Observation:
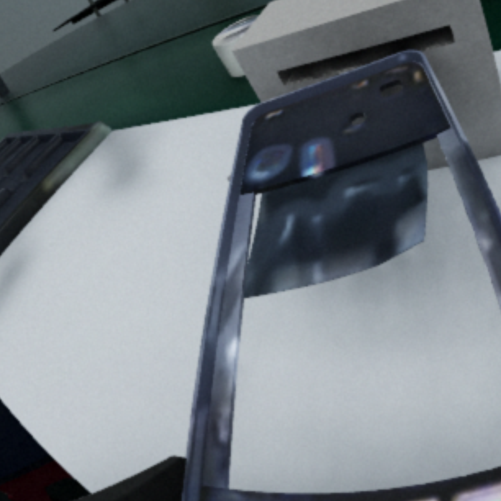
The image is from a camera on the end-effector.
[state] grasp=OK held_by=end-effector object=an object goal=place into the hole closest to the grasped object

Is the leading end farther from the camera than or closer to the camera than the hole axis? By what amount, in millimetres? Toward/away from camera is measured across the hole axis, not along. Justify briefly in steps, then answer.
Leading end at (332, 84), hole at (360, 58)
Gap along the axis ≈ 10.6 mm
Pushed straight in, it lands at (337, 70)
Its miss has a component of 18.2 px farther from the camera
Scale that way ≈ 1.97 px/mm
Offset = 18.2 / 1.97 = 9.2 mm
Answer: Farther, 9.2 mm
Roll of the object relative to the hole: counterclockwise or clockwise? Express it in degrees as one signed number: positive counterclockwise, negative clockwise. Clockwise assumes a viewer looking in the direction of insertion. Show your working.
Across its leading end, its midline runs from (257, 110) to (411, 54)
Matched to the hole, that would run from (258, 112) to (411, 53)
So it's rolled about 1° clockwise
Answer: -1
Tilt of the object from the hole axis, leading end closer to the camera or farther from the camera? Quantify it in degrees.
Farther, 6°
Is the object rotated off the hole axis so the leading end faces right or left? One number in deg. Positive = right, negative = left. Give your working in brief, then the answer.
Leading end at (332, 84)
50 mm back along its center line: (340, 172)
If it were straight, that would be at (300, 174)
The difference has a component of 37.9 px right
At about 3.24 px/mm, that's 37.9 / 3.24 = 11.7 mm
Its rear end leans asin(11.7 / 50) = 14° that way, so its leading end points left
Answer: -14
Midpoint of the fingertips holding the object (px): (371, 475)
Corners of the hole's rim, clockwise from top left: (276, 71), (450, 24), (455, 42), (284, 86)
